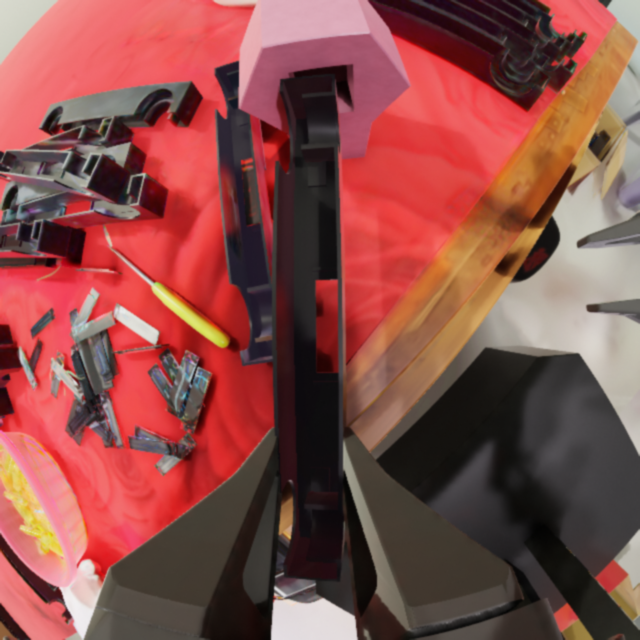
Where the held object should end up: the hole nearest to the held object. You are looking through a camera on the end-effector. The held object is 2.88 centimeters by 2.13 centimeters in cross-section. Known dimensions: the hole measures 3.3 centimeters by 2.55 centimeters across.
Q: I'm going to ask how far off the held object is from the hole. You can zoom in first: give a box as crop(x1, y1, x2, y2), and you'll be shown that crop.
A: crop(130, 0, 500, 370)
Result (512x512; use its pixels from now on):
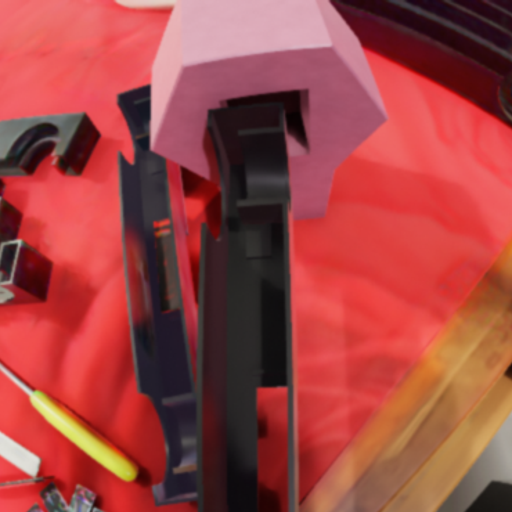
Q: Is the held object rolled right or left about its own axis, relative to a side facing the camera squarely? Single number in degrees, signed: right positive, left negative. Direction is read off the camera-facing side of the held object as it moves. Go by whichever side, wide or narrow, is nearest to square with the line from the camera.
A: -8
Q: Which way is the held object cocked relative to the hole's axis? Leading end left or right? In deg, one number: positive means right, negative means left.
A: 6
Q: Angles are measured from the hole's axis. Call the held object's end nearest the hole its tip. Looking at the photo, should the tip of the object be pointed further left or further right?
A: It should be pointed further left.
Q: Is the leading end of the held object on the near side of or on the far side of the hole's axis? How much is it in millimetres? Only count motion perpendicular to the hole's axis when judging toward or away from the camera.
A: 0.7 mm to the near side
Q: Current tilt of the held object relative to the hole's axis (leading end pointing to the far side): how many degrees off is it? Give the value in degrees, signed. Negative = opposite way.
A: 1
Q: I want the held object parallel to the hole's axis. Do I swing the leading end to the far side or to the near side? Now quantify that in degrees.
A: 1° to the near side
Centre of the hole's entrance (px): (269, 128)
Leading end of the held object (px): (252, 135)
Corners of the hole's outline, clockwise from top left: (218, 100), (308, 88), (310, 154), (236, 164)
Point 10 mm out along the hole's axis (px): (272, 151)
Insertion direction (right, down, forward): [-0.11, -0.99, 0.02]
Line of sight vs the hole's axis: 48°
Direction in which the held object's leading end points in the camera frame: [-0.01, -1.00, 0.03]
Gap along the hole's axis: 2.7 mm
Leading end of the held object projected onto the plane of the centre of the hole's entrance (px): (251, 129)
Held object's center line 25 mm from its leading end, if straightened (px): (261, 198)
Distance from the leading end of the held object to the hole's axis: 5.5 mm
